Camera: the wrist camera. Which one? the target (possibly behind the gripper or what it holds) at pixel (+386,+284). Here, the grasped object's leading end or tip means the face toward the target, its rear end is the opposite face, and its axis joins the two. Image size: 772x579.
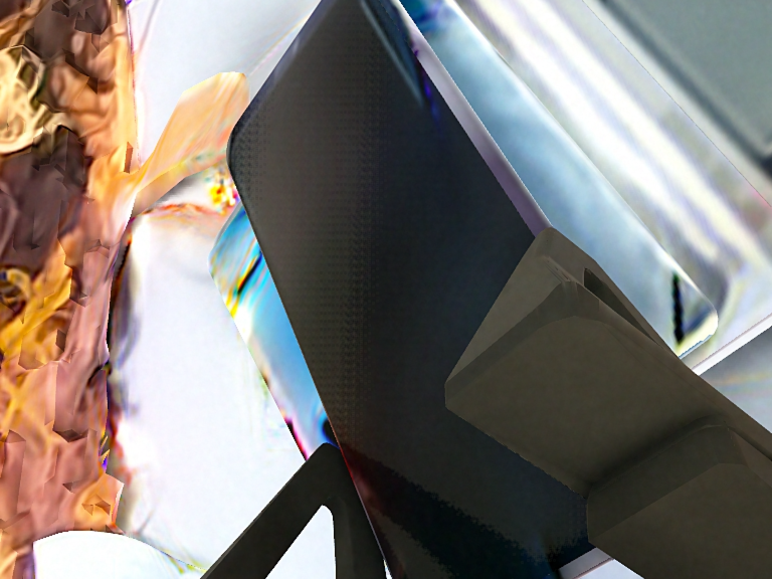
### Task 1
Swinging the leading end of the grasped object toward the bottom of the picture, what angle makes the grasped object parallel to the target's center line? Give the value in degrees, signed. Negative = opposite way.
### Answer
-8
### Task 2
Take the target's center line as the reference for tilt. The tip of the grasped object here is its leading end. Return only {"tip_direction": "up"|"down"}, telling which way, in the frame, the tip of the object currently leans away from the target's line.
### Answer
{"tip_direction": "down"}
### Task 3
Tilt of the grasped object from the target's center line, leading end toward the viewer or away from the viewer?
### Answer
toward
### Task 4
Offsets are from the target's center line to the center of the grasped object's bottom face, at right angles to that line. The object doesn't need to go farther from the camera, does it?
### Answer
Yes, it does.
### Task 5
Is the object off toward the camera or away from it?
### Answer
toward
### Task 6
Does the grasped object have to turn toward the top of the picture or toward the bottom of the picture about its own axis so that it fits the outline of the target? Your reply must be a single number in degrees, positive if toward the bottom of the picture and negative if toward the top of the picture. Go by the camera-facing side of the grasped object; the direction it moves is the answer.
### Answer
-1
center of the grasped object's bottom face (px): (403, 266)
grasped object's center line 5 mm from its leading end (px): (391, 263)
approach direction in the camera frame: [0.65, -0.03, 0.76]
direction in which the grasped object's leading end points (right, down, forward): [0.69, 0.10, 0.71]
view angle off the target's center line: 41°
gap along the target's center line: 23.9 mm
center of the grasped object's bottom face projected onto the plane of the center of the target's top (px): (454, 265)
